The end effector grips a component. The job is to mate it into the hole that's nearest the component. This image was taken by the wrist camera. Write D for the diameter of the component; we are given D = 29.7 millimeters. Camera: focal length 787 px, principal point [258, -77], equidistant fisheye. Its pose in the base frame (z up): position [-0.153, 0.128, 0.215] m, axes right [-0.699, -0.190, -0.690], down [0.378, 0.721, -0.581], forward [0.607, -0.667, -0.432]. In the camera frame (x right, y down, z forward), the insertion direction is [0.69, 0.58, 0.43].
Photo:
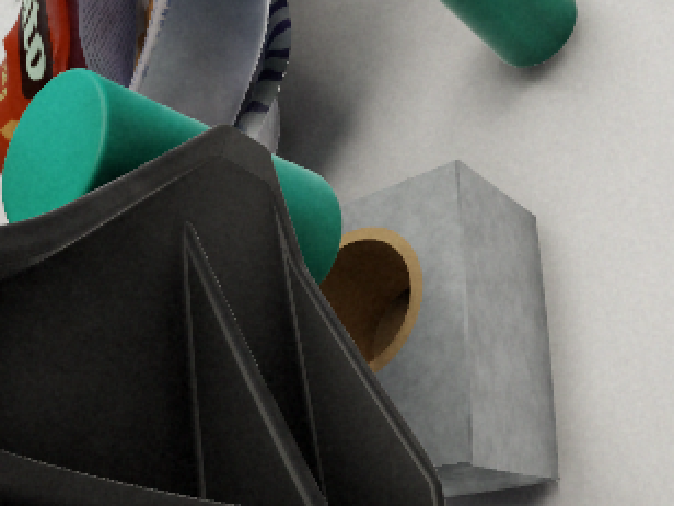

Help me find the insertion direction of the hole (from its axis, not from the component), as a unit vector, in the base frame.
[0.00, 0.00, -1.00]

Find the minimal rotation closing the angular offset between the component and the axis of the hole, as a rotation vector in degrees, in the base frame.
[10, 4, 0]

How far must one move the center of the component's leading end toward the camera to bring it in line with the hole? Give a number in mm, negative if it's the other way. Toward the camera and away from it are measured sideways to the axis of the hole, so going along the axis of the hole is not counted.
0

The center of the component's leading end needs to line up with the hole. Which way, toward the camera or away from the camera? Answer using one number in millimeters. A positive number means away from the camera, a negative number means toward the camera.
0

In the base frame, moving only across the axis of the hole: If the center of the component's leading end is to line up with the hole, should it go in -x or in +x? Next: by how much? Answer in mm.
+x, 3 mm

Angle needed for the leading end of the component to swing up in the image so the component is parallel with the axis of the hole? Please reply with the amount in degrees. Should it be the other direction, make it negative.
-7.2

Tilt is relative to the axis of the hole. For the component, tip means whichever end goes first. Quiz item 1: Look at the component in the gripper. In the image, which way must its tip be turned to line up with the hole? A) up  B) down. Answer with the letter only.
B

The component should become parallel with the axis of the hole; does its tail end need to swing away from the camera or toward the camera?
away

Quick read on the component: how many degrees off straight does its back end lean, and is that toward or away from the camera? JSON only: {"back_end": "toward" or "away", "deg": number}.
{"back_end": "toward", "deg": 7.6}

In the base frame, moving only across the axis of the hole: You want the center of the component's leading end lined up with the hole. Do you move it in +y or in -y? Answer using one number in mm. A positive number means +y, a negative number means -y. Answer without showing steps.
+6

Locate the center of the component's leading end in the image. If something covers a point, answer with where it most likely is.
[286, 237]

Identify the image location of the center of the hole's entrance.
[351, 304]

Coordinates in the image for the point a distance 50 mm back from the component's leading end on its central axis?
[95, 170]

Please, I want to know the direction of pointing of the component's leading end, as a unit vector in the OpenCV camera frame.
[0.66, 0.47, 0.58]

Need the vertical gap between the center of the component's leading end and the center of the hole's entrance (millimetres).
27 mm

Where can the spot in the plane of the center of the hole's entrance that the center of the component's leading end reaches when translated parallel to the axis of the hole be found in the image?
[366, 277]

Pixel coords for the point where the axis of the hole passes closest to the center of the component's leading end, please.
[269, 266]
